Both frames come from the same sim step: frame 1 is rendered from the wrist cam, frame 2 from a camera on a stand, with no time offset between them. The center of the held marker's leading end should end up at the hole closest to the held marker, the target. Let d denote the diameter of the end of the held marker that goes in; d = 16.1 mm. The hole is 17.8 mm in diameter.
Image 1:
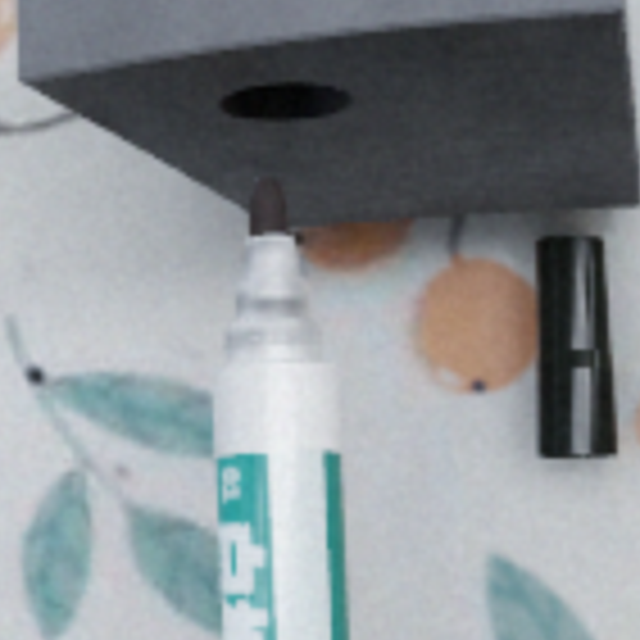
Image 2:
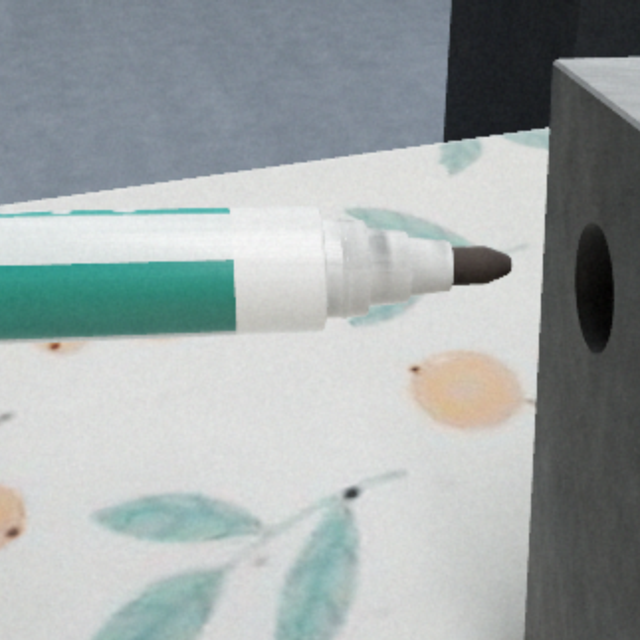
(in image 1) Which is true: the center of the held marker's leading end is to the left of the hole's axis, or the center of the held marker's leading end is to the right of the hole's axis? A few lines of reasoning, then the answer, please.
Leading end at (267, 178), hole at (285, 102)
Gap along the axis ≈ 11.2 mm
Pushed straight in, it lands at (264, 97)
Its miss has a component of 21.7 px to the left
Scale that way ≈ 7.57 px/mm
Offset = 21.7 / 7.57 = 2.9 mm
Answer: Left

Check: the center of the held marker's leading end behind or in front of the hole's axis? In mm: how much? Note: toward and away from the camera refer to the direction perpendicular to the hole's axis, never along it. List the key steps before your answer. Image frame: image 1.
Image 1: leading end at (267, 178), hole at (285, 102)
Image 2: leading end at (511, 264), hole at (593, 288)
Let g be the gap along the axis, d the offset away from image 1's camera, and s the offset to the right in image 1
s ≈ -2.9 mm
In image 1 it looks 9.9 mm out along the axis: 0.96 g + 0.29 d = 9.9
In image 2 it looks -3.9 mm across the axis (down is positive): 0.79 d + 0.61 s = -3.9
Solving: g = 11.1 mm, d = -2.7 mm
Answer: In front, 2.7 mm

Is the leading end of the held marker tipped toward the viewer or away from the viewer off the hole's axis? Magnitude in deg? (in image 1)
Away, 2 degrees
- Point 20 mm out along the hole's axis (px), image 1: (291, 245)
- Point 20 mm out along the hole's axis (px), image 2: (449, 297)
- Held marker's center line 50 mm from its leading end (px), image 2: (128, 275)
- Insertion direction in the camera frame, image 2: [0.98, -0.08, 0.16]
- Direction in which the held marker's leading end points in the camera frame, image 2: [0.98, -0.06, 0.19]
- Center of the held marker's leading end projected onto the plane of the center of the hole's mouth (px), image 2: (591, 259)
